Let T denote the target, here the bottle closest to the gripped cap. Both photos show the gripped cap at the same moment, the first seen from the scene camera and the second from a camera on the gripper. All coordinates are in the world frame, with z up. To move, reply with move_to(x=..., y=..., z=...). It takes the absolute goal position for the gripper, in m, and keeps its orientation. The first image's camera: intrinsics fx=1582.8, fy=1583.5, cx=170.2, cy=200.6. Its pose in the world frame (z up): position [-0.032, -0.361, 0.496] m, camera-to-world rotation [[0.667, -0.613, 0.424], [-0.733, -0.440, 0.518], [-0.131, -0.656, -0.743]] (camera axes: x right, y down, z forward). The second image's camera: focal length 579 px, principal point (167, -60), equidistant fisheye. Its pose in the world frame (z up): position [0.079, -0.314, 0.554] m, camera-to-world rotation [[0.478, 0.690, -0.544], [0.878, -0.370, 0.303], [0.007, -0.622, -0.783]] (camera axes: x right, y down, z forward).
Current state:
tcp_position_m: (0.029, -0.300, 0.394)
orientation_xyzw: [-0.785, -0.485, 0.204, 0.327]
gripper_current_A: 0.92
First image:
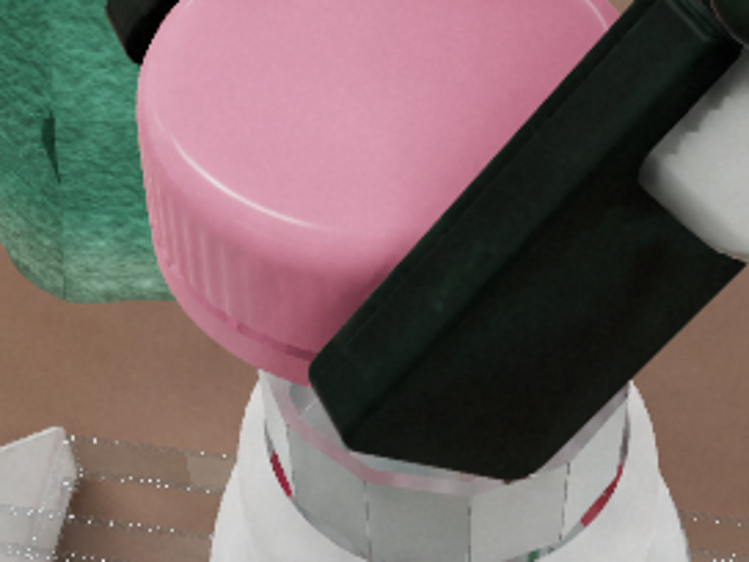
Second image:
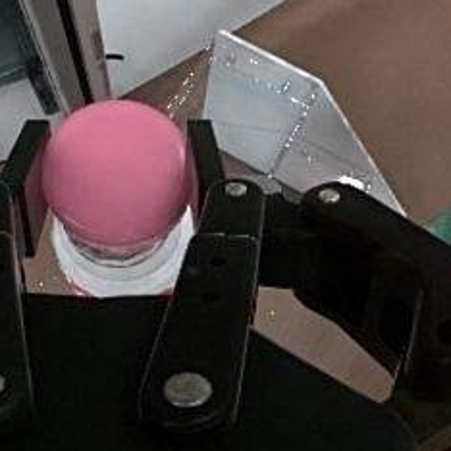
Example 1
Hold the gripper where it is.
move_to(x=0.029, y=-0.300, z=0.394)
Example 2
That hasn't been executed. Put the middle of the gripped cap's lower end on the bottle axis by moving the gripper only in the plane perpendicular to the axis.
move_to(x=0.031, y=-0.304, z=0.394)
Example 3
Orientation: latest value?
[-0.785, -0.485, 0.204, 0.327]
